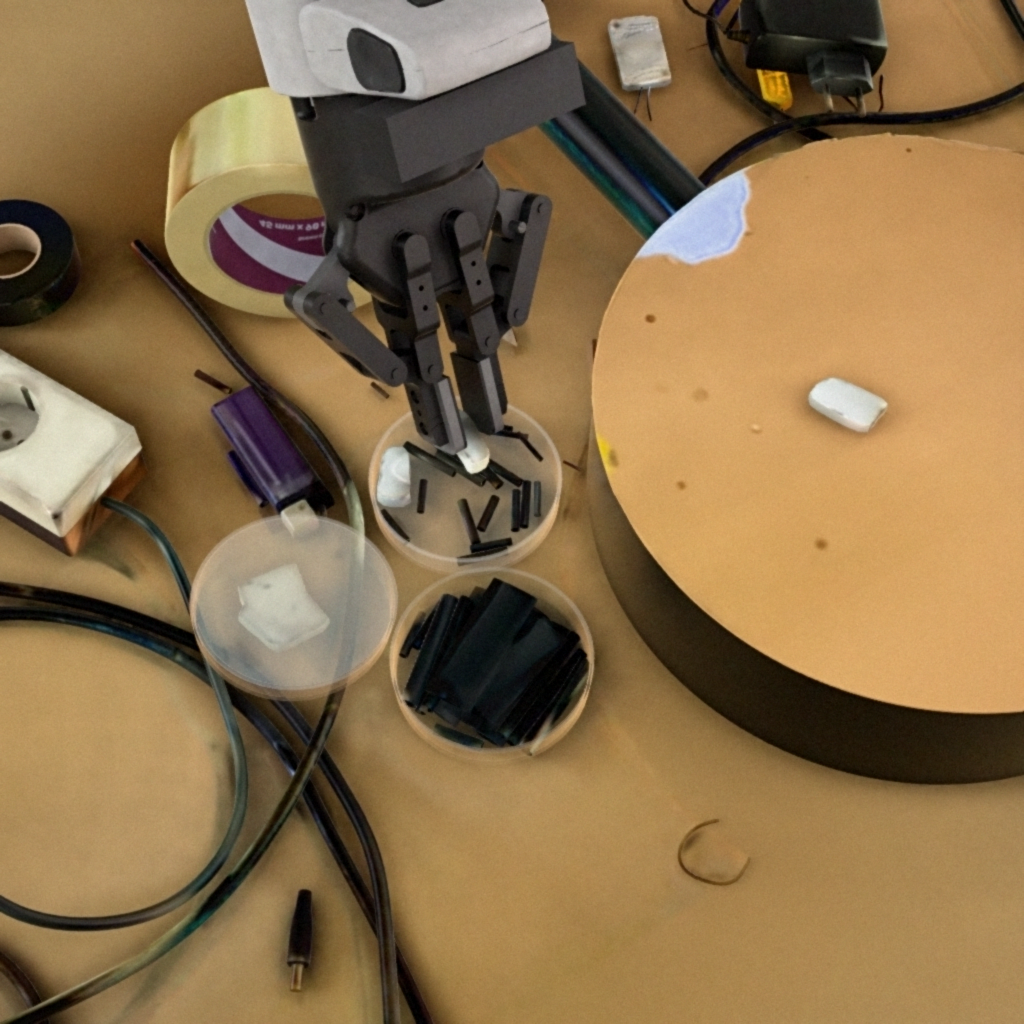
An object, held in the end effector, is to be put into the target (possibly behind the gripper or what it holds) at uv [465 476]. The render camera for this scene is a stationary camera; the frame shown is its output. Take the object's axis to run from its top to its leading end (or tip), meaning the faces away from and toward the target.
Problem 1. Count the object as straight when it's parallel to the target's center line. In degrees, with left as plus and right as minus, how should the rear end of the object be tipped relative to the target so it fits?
+7°
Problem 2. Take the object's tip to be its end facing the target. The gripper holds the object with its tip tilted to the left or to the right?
The tip is tilted to the left.
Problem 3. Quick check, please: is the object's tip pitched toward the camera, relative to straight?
Yes
